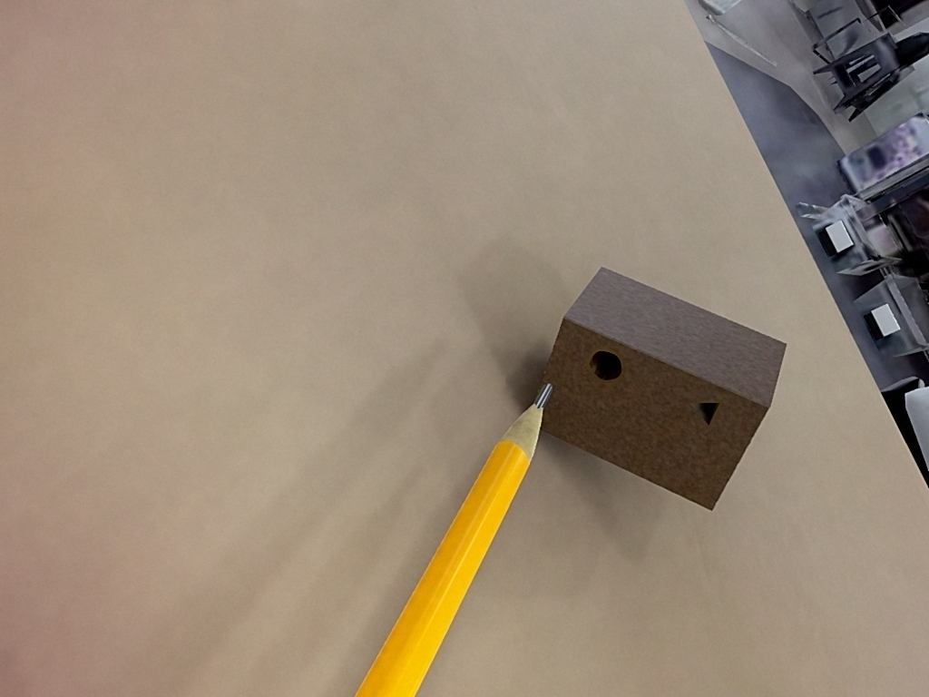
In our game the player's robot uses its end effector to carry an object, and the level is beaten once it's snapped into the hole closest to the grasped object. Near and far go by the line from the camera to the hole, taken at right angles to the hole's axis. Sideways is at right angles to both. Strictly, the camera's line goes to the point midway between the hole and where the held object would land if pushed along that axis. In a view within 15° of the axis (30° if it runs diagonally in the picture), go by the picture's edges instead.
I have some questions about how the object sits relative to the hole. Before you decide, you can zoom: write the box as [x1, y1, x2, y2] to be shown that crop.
[460, 270, 640, 450]
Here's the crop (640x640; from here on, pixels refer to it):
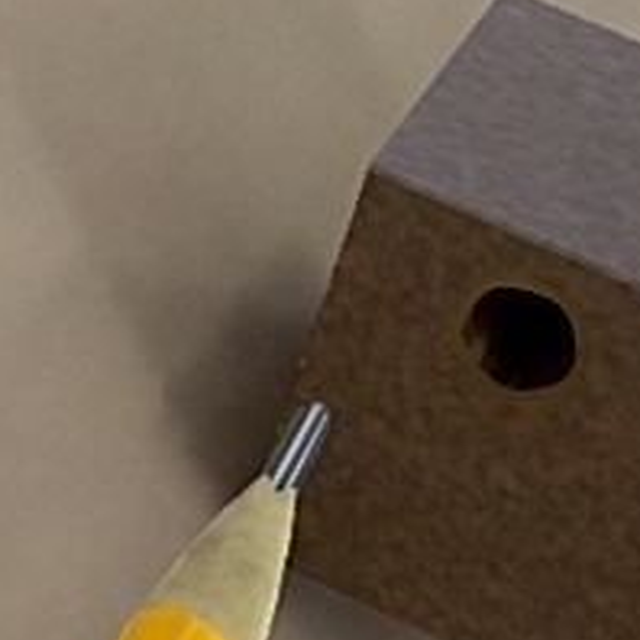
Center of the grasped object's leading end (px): [319, 407]
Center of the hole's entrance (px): [519, 339]
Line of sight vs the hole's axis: 33.3°
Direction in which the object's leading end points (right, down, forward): [0.36, -0.49, 0.80]
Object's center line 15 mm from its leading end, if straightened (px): [227, 541]
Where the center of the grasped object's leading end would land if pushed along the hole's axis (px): [406, 281]
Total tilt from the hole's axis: 3.9°
